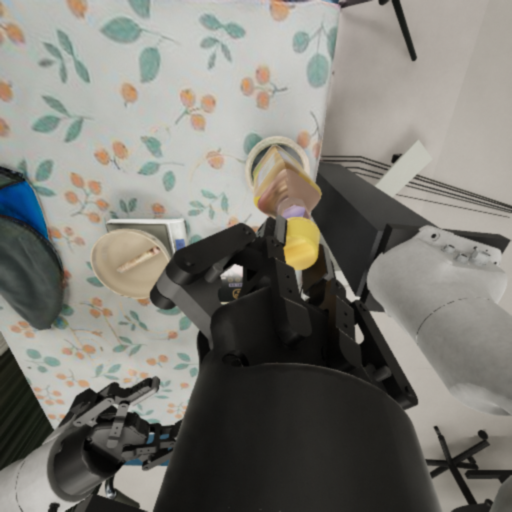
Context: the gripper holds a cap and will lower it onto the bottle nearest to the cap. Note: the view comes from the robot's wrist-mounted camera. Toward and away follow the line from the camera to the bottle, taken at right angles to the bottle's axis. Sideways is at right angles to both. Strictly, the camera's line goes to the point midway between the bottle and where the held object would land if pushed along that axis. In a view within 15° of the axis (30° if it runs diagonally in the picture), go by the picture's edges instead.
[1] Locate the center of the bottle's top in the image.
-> (295, 218)

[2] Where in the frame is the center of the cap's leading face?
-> (297, 235)

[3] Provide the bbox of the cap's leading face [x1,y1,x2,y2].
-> [275, 216, 320, 252]

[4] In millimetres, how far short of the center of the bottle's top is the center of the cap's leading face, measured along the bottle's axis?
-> 35.0 mm

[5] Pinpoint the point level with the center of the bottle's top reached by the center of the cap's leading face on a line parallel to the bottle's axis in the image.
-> (291, 218)

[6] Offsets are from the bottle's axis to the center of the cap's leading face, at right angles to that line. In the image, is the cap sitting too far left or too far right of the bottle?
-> Left

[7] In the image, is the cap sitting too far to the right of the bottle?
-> No

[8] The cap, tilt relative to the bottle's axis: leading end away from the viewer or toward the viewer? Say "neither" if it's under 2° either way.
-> Toward
